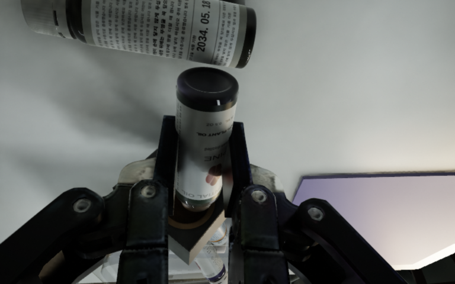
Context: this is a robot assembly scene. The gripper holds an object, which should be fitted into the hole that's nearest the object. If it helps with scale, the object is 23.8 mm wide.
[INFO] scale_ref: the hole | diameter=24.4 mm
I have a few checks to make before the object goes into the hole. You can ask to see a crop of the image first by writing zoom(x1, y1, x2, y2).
zoom(60, 40, 280, 260)
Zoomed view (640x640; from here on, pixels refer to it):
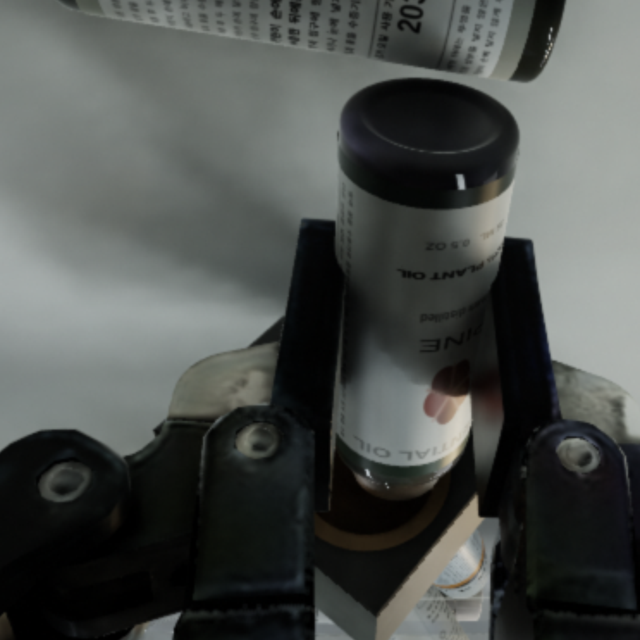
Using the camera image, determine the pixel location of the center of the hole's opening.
(368, 469)
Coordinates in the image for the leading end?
(396, 463)
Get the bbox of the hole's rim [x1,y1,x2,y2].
[300, 410, 435, 534]
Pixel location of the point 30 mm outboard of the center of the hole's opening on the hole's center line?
(370, 389)
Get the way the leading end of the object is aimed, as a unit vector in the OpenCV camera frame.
[-0.13, 0.76, 0.63]
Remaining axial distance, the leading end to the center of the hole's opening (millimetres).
3 mm
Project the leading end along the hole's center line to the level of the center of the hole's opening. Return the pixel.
(396, 471)
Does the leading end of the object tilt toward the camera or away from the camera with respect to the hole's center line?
toward
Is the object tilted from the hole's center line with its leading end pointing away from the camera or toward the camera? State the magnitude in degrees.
toward, 15°
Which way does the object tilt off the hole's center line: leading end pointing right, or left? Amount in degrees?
left, 1°
